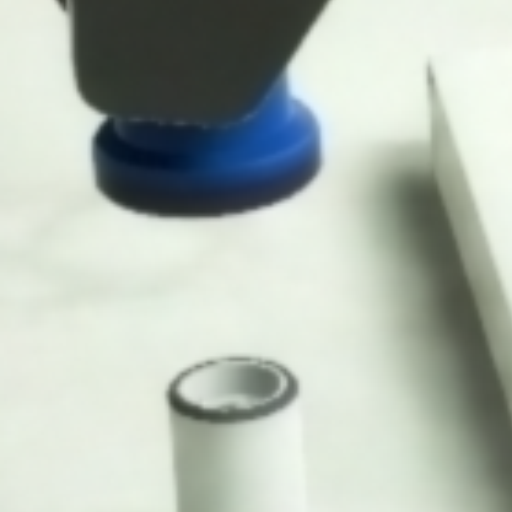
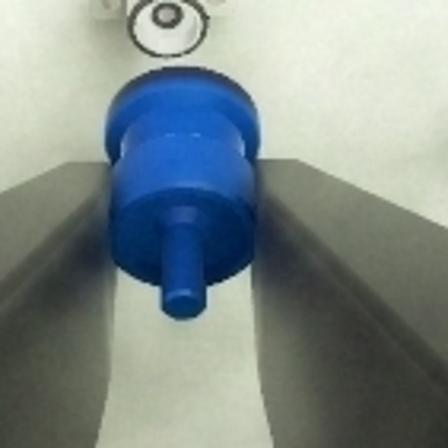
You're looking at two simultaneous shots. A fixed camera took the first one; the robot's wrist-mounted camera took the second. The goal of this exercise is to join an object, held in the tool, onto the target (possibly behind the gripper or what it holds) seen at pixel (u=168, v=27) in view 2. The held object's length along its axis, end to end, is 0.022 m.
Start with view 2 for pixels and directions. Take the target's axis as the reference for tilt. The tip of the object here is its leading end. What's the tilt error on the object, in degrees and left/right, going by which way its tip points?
3.2° right
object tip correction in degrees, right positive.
-3.2
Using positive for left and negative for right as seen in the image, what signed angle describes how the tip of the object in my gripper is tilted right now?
-3.2°
